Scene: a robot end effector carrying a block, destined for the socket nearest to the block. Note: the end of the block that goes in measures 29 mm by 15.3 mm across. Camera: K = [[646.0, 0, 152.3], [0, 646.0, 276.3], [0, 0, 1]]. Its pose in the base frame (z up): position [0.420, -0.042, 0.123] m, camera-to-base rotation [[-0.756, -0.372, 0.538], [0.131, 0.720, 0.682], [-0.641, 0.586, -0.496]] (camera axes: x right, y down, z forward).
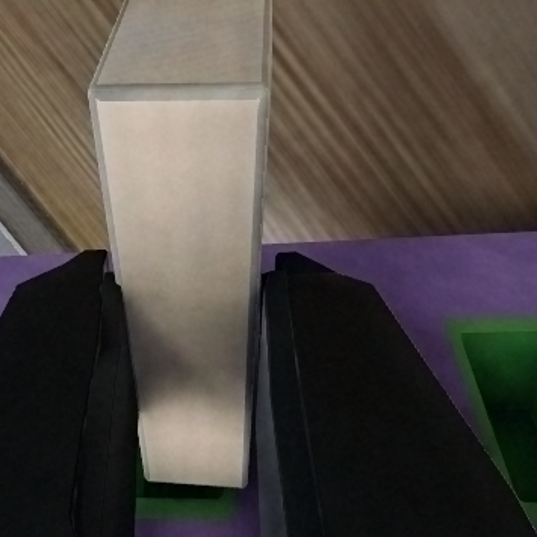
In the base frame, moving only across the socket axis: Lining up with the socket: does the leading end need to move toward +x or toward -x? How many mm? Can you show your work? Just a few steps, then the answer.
Move to the right ≈ -4.6 mm, along [-0.70, 0.00, -0.71]
Move further from the camera ≈ 0.6 mm, along [0.71, 0.00, -0.70]
x: -4.6 × -0.7 + 0.6 × 0.71 = 3.6 mm
Answer: +x, 3.6 mm
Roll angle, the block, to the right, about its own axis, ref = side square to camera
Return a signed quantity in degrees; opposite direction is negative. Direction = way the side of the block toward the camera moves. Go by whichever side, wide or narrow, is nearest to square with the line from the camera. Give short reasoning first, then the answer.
Across its leading end, its midline runs from [155, 402] to [250, 407]
Square to the camera, that would run from [155, 405] to [250, 404]
So it's rolled about 5° to the left
Answer: -5
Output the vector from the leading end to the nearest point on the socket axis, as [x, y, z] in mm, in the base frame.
[3.6, 0.0, 2.8]
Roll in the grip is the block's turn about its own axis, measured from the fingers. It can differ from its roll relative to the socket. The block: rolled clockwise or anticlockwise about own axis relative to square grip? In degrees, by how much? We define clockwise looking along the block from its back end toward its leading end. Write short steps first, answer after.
Across its leading end, its midline runs from [155, 402] to [250, 407]
Square in the fingers, that would run from [155, 405] to [250, 404]
So it's rolled about 5° clockwise
Answer: Clockwise, 5°
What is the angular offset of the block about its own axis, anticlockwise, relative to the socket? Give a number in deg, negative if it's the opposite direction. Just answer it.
-2
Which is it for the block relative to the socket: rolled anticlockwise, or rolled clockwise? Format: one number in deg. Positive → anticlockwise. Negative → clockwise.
-2
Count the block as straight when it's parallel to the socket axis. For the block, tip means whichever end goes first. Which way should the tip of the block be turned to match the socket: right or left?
Right
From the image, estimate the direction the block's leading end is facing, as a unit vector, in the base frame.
[0.03, 1.00, 0.06]
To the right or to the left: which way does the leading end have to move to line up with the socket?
Left
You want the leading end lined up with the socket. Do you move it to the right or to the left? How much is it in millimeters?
Left, 4.6 mm
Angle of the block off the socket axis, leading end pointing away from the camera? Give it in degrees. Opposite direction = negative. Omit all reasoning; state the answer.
-1
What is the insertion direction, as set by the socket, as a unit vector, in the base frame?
[0.00, 1.00, 0.00]
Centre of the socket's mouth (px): [174, 411]
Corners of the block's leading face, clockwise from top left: [165, 335], [251, 339], [248, 491], [143, 483]
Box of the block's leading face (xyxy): [143, 335, 251, 491]
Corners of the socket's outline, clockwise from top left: [134, 341], [225, 338], [225, 499], [113, 497]
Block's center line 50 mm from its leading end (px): [194, 121]
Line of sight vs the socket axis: 35°
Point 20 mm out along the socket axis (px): [159, 328]
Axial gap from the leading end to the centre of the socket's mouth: 1.3 mm
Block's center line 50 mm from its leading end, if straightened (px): [165, 130]
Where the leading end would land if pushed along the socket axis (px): [203, 409]
